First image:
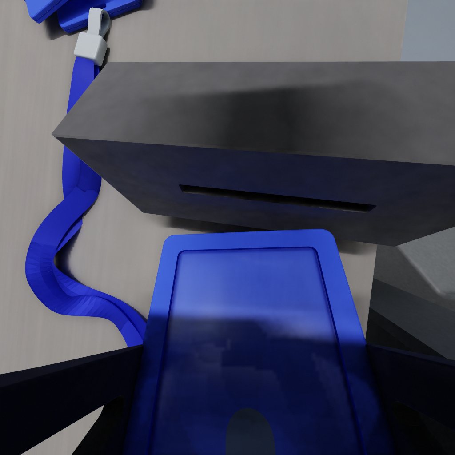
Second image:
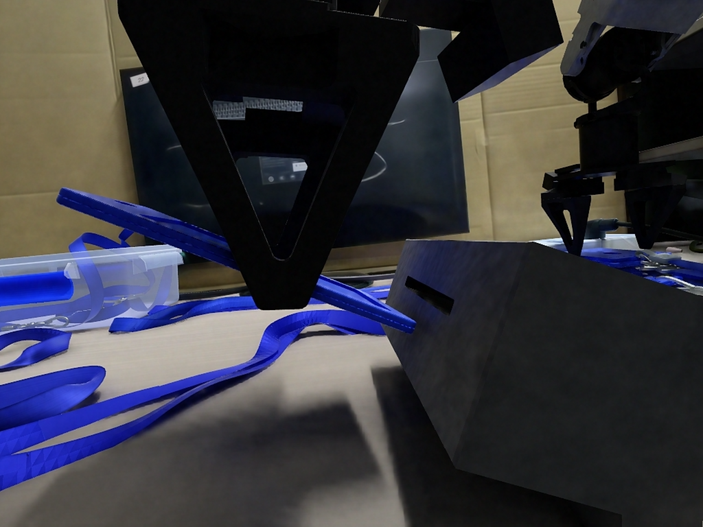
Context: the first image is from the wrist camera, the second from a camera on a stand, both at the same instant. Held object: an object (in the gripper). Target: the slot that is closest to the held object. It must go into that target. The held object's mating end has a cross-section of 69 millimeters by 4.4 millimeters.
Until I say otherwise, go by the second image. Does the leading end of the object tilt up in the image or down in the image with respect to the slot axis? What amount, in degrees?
4 degrees down

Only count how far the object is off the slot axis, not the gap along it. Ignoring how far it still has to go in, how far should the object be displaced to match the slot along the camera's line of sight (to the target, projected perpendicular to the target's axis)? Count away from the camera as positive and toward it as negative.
-9.2 mm

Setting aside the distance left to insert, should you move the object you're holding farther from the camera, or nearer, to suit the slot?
Nearer

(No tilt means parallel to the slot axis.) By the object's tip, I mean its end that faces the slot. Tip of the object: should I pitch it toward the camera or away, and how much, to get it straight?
Toward, 10°

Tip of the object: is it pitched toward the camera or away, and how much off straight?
Away, 10°

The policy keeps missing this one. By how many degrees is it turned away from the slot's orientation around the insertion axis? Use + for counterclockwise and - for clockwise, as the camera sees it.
3°

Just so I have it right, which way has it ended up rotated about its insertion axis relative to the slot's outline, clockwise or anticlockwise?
Anticlockwise
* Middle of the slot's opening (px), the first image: (268, 198)
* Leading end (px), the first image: (243, 233)
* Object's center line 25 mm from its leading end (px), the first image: (245, 296)
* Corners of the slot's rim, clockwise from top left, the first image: (177, 184), (378, 205), (366, 213), (182, 192)
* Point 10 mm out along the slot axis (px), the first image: (266, 222)
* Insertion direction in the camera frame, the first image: [0.18, -0.91, 0.36]
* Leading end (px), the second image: (385, 309)
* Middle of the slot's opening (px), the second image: (423, 291)
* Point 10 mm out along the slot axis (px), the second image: (399, 283)
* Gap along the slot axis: 10.6 mm
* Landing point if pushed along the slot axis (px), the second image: (409, 317)
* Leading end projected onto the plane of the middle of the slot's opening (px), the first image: (246, 211)
